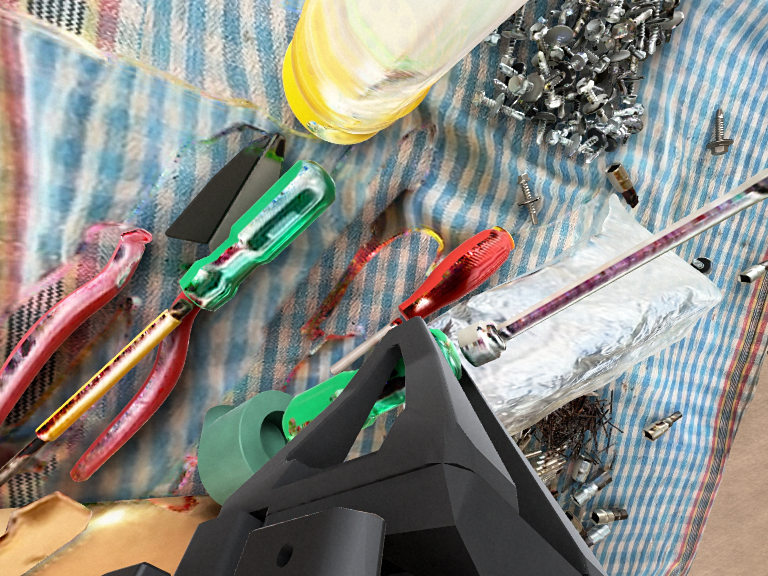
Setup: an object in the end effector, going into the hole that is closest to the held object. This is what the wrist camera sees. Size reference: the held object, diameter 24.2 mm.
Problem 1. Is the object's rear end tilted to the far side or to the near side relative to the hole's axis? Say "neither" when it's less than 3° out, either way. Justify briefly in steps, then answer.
If it were straight, the object would be seen about 46° from end-on
It's seen about 45° from end-on
Its rear end leans 46 - 45 = 1° to the near side, so its leading end points to the far side
=> neither
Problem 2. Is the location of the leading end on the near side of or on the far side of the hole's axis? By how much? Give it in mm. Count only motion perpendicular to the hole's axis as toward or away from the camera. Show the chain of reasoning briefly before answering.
Leading end at [298, 428], hole at [282, 437]
Gap along the axis ≈ 16.1 mm
Pushed straight in, it lands at [273, 440]
Its miss has a component of 9.9 px to the near side
Scale that way ≈ 1.76 px/mm
Offset = 9.9 / 1.76 = 5.6 mm
=> near side, 5.6 mm
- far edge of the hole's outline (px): [300, 428]
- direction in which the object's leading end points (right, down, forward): [-0.75, 0.50, 0.43]
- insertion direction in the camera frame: [-0.77, 0.49, 0.41]
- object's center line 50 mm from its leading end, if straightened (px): [388, 381]
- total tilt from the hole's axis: 1°
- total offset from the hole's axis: 5.7 mm
